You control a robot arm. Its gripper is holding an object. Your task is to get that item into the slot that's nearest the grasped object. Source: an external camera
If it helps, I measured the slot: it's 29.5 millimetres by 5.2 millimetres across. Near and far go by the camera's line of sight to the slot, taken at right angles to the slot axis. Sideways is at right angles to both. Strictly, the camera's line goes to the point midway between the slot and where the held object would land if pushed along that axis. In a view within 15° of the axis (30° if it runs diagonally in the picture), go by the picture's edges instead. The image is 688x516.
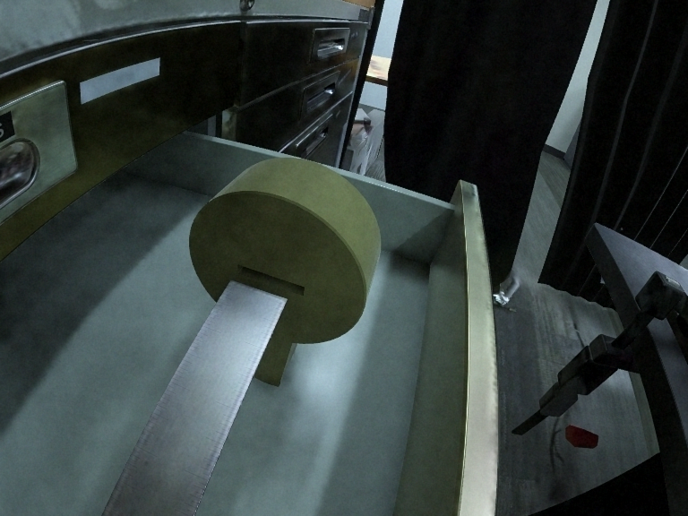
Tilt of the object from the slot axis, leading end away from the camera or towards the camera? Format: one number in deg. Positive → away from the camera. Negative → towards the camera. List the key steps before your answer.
If it were straight, the object would be seen about 51° from end-on
It's seen about 53° from end-on
Its tail end leans 53 - 51 = 2° away from the camera, so its leading end points towards the camera
Answer: -2

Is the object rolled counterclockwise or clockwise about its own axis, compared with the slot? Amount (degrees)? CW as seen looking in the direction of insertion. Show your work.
Across its leading end, its midline runs from (230, 280) to (287, 299)
Matched to the slot, that would run from (230, 280) to (288, 299)
So it's rolled about 2° clockwise
Answer: clockwise, 2 degrees

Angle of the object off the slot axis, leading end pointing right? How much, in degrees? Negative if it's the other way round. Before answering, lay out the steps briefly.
Leading end at (258, 290)
50 mm back along its center line: (204, 394)
If it were straight, that would be at (198, 389)
The difference has a component of 7.5 px right
At about 3.06 px/mm, that's 7.5 / 3.06 = 2.5 mm
Its tail end leans asin(2.5 / 50) = 3° that way, so its leading end points left
Answer: -3

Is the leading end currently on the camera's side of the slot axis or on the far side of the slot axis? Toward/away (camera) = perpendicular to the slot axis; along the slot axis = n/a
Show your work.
Leading end at (258, 290), slot at (269, 280)
Gap along the axis ≈ 3.4 mm
Pushed straight in, it lands at (262, 284)
Its miss has a component of 8.0 px away from the camera
Scale that way ≈ 1.58 px/mm
Offset = 8.0 / 1.58 = 5.1 mm
Answer: far side
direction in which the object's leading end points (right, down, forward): [0.22, -0.63, 0.74]
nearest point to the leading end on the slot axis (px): (266, 285)
